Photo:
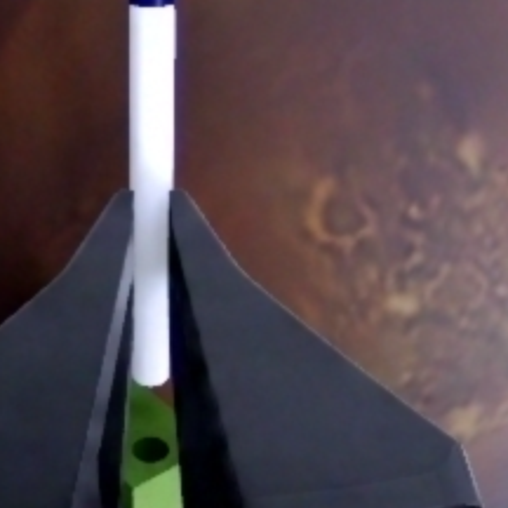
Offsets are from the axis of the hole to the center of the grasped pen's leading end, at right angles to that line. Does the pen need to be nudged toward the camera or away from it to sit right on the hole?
Toward it
